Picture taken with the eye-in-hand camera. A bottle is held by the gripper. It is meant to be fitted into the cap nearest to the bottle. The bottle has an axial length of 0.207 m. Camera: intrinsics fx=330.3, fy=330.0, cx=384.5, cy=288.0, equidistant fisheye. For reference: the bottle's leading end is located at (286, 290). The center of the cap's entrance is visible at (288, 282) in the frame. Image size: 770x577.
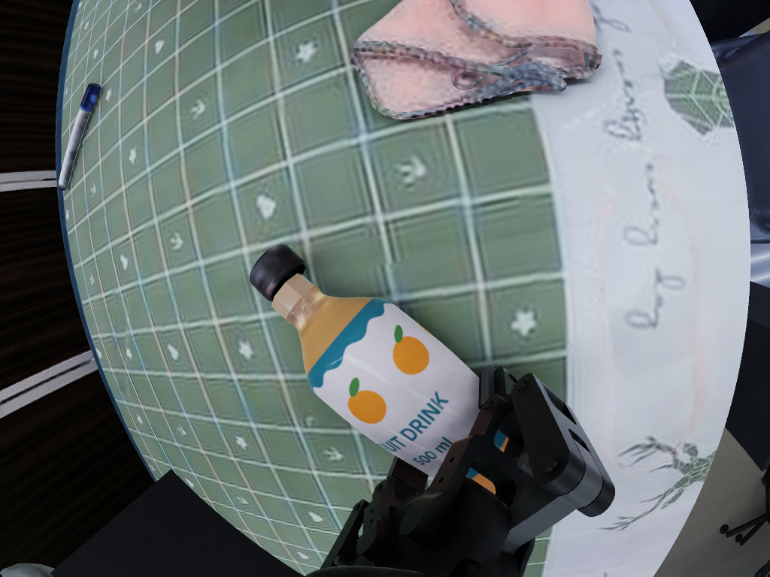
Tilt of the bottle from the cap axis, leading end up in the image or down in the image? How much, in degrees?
Down, 1 degree
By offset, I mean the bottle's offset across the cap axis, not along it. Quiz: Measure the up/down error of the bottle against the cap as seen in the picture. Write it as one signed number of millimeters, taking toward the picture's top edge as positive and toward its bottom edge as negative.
-3.7 mm
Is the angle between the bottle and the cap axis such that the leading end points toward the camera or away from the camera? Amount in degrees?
Toward, 1 degree
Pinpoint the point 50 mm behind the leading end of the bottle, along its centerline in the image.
(355, 350)
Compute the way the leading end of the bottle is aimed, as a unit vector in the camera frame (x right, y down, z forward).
[-0.77, -0.64, 0.05]
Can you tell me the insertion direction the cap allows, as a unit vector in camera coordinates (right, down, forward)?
[-0.76, -0.65, 0.06]
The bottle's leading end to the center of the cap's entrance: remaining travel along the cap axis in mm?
2.1 mm
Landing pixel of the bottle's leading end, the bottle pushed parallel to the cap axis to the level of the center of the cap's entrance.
(284, 287)
